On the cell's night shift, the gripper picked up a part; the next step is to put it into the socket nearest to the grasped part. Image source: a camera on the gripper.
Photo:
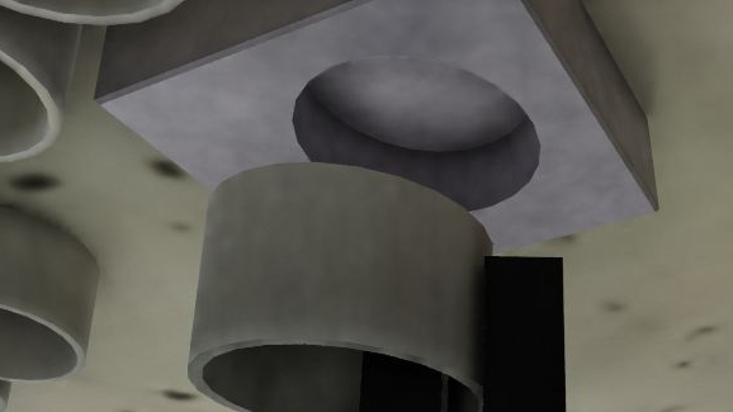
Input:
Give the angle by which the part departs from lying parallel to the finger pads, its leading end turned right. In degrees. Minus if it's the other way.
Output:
-1
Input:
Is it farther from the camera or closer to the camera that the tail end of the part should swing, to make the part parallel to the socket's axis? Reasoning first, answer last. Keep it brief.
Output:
If it were straight, the part would be seen about 59° from end-on
It's seen about 64° from end-on
Its tail end leans 64 - 59 = 5° farther from the camera, so its leading end points closer to the camera
So: closer
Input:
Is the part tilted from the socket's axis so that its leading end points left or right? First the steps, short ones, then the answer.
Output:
Leading end at (355, 236)
10 mm back along its center line: (350, 323)
If it were straight, that would be at (353, 319)
The difference has a component of 2.6 px left
At about 9.71 px/mm, that's 2.6 / 9.71 = 0.3 mm
Its tail end leans asin(0.3 / 10) = 2° that way, so its leading end points right
So: right
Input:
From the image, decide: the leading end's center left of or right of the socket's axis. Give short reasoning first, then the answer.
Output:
Leading end at (355, 236), socket at (419, 143)
Gap along the axis ≈ 21.1 mm
Pushed straight in, it lands at (360, 82)
Its miss has a component of 59.6 px left
Scale that way ≈ 8.18 px/mm
Offset = 59.6 / 8.18 = 7.3 mm
So: left
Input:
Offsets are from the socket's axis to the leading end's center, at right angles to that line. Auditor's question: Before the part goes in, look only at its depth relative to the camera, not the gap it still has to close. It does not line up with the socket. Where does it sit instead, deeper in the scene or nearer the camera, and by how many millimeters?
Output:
Nearer the camera, 11.9 mm
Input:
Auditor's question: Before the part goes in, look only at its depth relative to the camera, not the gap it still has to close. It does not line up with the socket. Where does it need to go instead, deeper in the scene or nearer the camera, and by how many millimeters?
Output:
Deeper in the scene, 11.9 mm
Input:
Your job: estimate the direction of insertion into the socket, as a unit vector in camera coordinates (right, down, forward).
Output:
[-0.02, -0.88, 0.48]
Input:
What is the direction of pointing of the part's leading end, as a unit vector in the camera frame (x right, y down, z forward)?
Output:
[0.01, -0.91, 0.40]
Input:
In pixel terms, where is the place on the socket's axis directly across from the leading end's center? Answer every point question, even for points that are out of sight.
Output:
(419, 289)
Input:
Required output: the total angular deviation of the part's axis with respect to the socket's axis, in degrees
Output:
5
